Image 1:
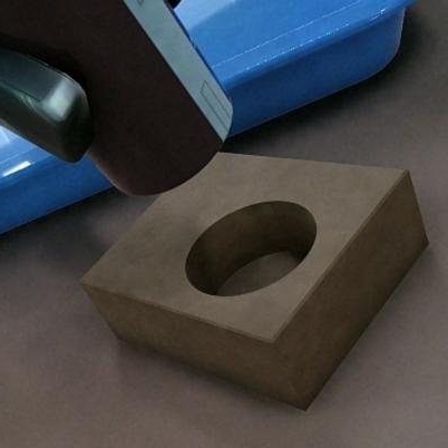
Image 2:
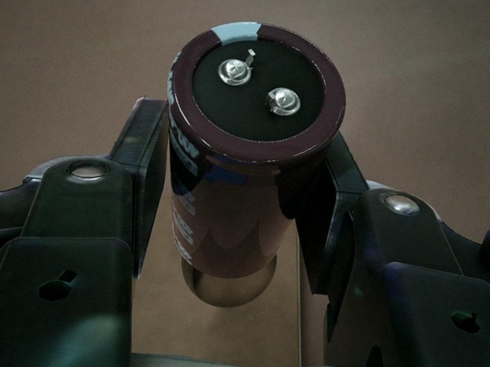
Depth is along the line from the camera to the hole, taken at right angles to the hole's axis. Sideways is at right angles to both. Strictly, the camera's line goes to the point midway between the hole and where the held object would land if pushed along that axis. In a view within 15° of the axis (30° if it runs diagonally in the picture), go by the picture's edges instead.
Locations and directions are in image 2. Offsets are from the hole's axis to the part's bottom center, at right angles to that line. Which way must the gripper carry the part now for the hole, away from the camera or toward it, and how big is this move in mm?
Away from the camera, 4 mm.
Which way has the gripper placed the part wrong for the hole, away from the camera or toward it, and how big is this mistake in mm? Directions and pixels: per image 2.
Toward the camera, 4 mm.
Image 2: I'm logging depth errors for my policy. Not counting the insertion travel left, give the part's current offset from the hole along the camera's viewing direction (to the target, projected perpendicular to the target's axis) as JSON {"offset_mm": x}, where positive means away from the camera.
{"offset_mm": -4}
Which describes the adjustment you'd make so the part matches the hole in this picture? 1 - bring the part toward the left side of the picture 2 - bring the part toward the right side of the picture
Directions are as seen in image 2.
1
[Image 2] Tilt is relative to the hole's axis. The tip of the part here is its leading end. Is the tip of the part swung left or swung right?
It's swung left.
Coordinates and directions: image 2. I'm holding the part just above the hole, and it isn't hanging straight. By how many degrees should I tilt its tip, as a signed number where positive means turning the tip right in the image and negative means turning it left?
14.2°
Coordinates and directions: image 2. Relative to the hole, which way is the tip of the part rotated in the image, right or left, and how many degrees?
Left, 14.2 degrees
